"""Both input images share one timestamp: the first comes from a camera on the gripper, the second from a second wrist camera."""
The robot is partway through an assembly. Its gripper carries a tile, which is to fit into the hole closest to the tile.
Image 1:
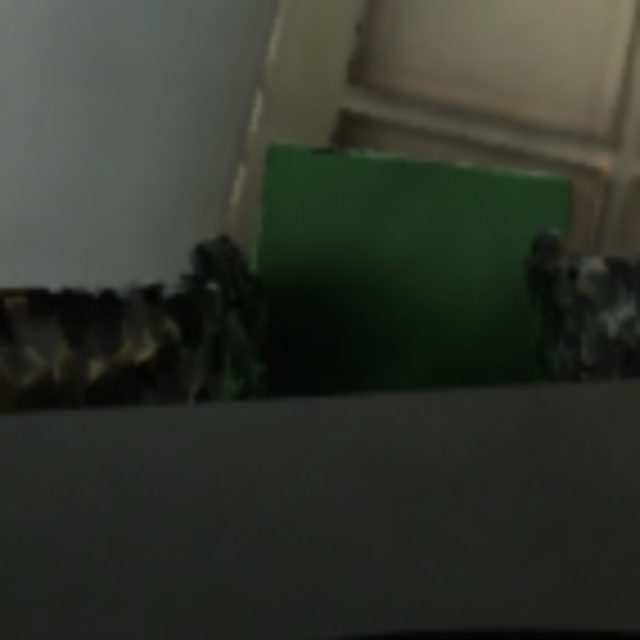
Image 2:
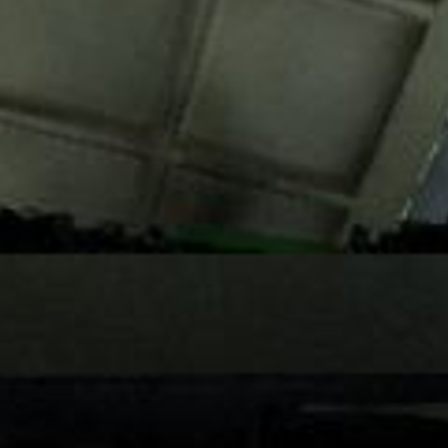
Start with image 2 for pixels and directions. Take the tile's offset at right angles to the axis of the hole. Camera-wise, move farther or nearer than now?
Farther
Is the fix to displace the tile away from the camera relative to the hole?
Yes
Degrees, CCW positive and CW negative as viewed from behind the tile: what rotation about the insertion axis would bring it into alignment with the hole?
-6°
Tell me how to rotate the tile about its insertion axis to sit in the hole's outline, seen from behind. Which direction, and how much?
Clockwise, 6 degrees
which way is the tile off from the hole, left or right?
right
